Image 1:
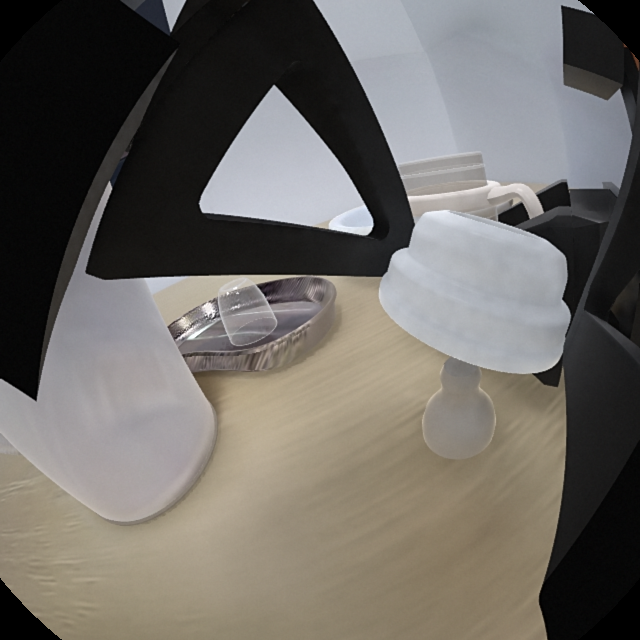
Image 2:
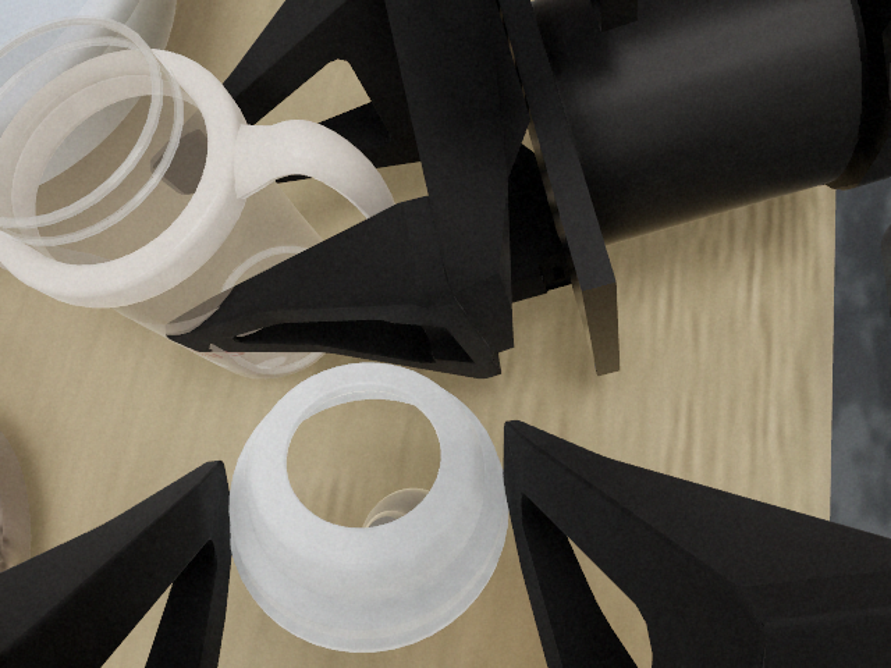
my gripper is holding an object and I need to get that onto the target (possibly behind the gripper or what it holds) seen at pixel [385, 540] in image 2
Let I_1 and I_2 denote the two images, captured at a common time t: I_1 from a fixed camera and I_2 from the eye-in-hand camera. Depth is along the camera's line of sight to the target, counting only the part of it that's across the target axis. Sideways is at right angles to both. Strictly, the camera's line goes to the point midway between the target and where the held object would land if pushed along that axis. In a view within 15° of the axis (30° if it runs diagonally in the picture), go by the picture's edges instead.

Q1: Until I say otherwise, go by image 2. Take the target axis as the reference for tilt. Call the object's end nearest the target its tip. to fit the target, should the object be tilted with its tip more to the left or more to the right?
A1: right
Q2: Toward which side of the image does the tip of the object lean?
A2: Left
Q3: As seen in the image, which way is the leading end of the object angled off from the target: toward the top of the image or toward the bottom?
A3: bottom
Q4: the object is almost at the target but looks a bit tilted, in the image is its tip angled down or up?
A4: its tip is angled down.
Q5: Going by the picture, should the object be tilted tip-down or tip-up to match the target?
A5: tip-up
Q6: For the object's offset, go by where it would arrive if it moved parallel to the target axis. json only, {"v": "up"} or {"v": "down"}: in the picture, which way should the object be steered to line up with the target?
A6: {"v": "down"}
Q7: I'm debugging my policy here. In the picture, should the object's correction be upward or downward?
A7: Downward
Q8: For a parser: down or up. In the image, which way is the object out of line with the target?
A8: up
